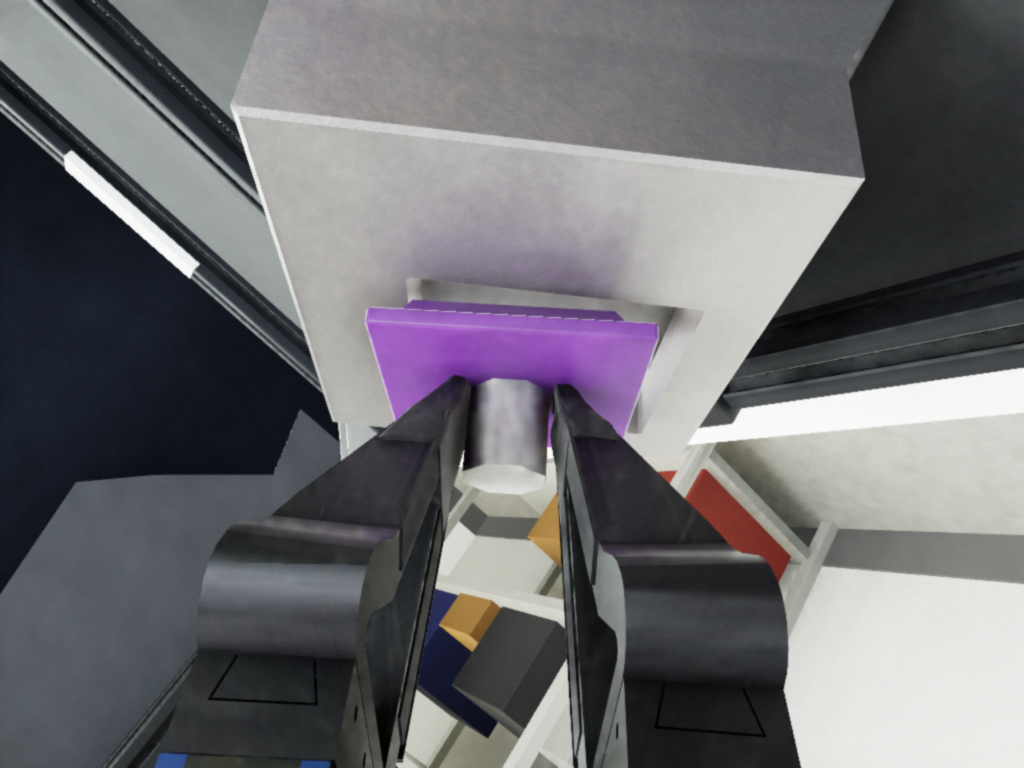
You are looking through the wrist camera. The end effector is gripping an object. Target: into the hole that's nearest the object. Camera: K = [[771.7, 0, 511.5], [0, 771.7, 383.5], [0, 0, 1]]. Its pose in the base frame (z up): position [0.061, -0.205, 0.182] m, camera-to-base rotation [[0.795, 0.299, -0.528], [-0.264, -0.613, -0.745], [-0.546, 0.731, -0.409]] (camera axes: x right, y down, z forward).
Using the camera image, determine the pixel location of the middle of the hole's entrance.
(541, 367)
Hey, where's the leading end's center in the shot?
(512, 355)
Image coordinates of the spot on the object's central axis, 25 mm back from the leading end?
(505, 465)
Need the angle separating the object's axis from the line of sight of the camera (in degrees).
61°
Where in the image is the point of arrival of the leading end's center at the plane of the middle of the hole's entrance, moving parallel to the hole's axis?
(513, 346)
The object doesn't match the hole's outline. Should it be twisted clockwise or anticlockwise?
clockwise
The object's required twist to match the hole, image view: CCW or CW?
CW
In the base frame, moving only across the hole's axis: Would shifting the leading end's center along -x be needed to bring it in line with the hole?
No
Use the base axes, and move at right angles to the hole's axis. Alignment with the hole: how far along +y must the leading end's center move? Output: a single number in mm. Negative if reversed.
-9.3
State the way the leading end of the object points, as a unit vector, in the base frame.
[-0.46, 0.19, -0.87]
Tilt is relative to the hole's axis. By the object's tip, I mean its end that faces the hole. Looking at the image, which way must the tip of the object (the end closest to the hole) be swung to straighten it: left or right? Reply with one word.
right
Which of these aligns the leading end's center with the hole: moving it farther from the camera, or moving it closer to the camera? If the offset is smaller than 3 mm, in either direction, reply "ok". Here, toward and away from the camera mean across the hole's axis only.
Farther
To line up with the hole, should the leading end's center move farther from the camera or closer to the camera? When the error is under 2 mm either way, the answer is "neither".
Farther
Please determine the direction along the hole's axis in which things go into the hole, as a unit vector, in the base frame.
[-0.44, 0.16, -0.88]
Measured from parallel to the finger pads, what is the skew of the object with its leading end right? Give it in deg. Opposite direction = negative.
0
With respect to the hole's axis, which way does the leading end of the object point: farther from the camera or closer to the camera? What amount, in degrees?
Closer, 1°
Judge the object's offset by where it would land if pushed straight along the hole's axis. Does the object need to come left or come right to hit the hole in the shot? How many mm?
Right, 6.3 mm
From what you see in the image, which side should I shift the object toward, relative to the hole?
The right
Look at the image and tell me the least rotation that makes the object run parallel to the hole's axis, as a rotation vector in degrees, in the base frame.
[-1, -1, 0]
